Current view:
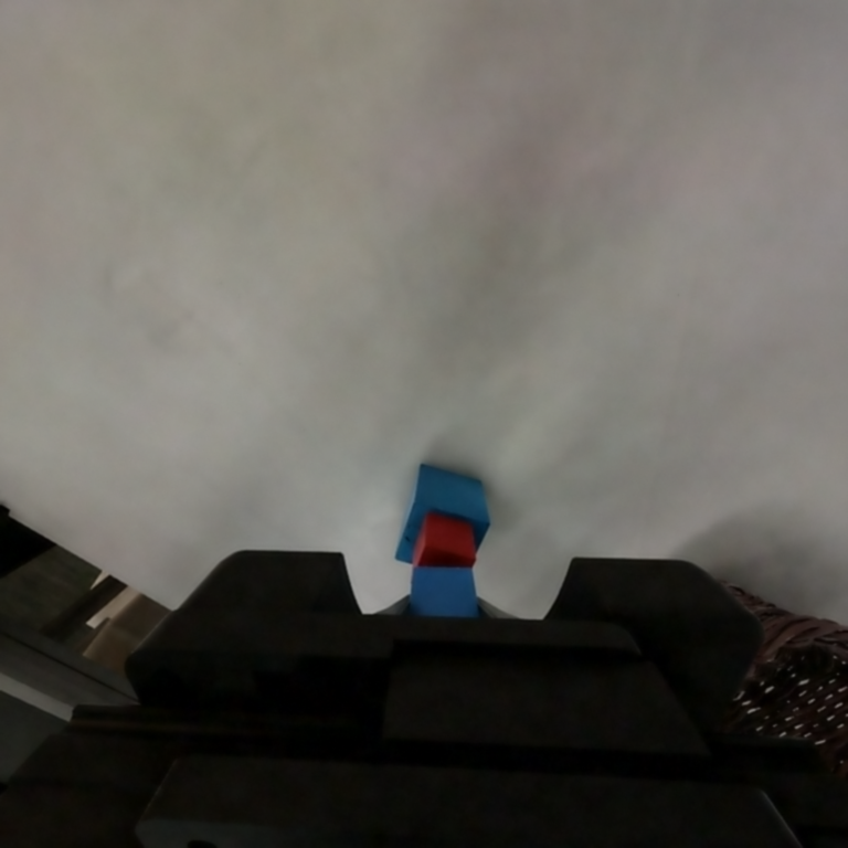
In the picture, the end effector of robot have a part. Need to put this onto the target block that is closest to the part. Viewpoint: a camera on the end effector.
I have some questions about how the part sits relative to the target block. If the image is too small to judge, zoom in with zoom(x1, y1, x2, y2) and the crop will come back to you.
zoom(410, 520, 530, 640)
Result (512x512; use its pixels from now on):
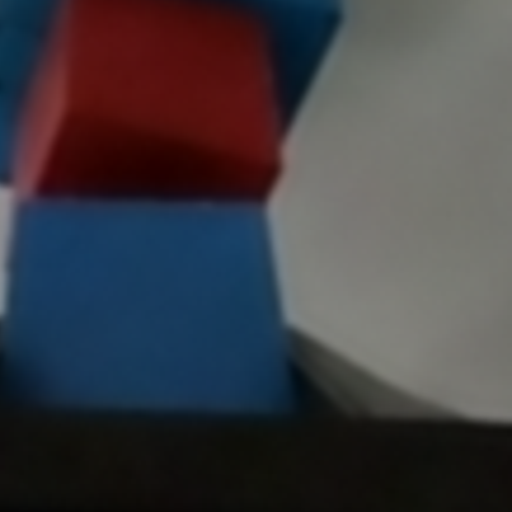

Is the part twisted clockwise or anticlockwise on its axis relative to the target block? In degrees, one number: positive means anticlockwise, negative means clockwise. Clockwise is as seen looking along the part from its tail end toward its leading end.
18

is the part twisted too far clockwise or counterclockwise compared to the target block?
counterclockwise

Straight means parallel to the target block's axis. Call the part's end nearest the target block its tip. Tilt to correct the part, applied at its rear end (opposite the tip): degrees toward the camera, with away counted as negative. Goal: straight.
-6°

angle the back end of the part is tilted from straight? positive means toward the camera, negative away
+6°

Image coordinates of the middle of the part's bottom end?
(139, 300)

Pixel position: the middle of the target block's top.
(140, 224)

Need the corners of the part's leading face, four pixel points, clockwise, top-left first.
(14, 194), (266, 200), (260, 402), (19, 395)

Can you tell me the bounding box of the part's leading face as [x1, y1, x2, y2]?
[14, 194, 266, 402]

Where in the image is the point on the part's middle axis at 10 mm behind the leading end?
(140, 372)

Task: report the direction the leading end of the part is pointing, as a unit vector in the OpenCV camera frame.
[0.05, -0.25, 0.97]

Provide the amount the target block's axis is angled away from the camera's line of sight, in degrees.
47

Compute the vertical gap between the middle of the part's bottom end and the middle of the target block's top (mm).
10.8

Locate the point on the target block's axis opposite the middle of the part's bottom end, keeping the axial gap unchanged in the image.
(139, 299)

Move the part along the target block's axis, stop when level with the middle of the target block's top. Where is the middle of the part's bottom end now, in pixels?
(140, 225)
